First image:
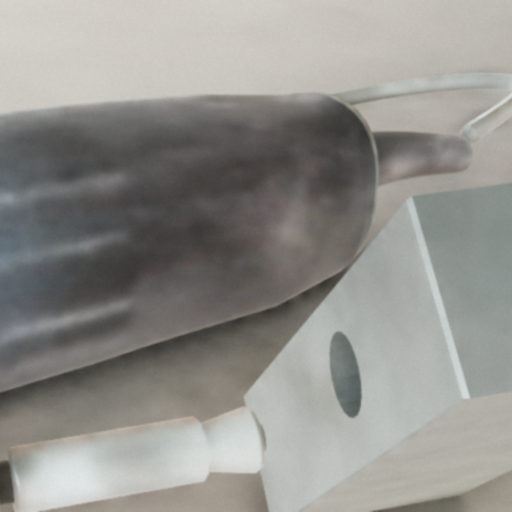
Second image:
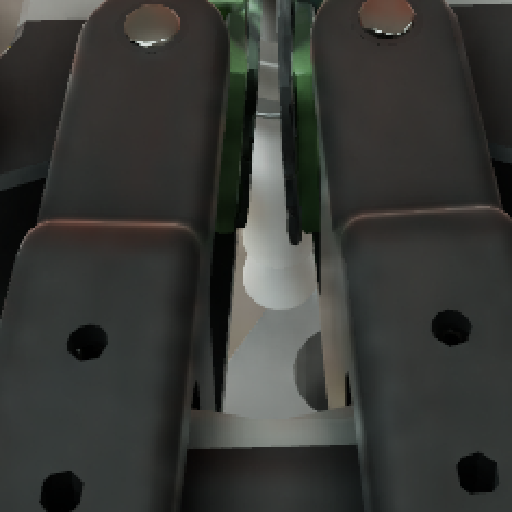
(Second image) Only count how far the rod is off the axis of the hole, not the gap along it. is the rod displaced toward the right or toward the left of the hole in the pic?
toward the left
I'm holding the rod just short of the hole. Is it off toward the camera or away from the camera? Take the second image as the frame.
It's off away from the camera.
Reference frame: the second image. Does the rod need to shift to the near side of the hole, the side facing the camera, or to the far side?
near
